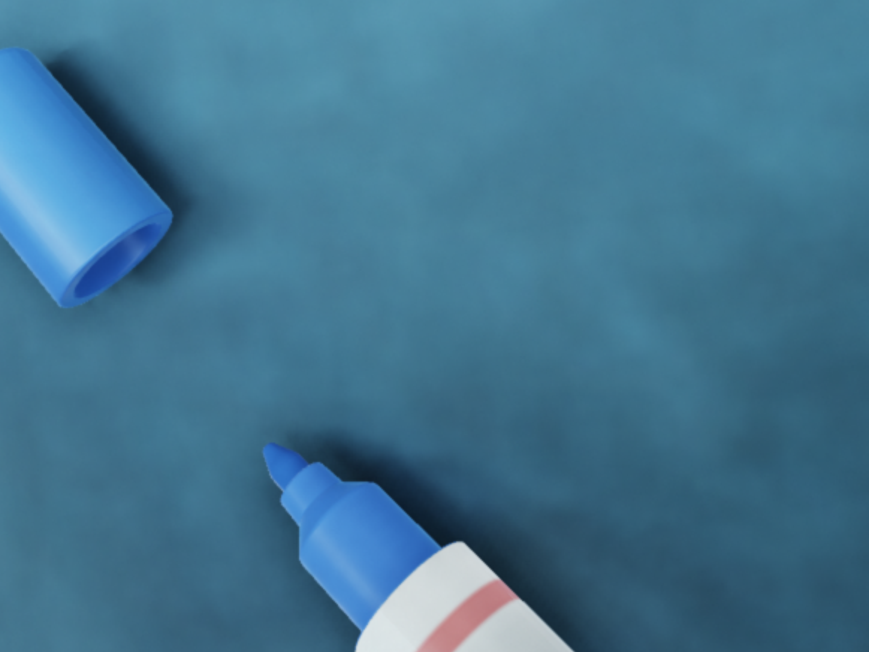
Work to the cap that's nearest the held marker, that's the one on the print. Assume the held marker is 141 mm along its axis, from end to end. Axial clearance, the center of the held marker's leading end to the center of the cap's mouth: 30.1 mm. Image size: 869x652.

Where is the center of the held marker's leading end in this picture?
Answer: (266, 446)
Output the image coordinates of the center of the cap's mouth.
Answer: (117, 260)
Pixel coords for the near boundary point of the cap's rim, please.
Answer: (109, 250)
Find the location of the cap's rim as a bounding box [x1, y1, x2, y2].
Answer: [75, 224, 159, 296]
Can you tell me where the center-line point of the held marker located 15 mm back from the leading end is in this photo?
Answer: (347, 532)
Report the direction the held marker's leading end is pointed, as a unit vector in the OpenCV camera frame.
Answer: [-0.64, -0.56, 0.53]
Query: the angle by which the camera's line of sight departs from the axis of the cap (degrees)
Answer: 76 degrees
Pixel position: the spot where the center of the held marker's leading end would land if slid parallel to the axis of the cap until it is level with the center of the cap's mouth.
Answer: (119, 270)
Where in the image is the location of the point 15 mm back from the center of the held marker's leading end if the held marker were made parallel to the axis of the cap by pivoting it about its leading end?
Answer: (345, 540)
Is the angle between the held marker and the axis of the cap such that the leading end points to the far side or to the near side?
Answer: far side
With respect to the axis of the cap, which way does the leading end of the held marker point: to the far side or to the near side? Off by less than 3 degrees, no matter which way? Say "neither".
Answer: far side
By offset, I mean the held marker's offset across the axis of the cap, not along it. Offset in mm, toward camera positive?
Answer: -4.4 mm
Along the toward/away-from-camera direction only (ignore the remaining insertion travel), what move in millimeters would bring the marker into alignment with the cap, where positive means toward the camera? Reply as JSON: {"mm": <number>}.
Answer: {"mm": 4.4}
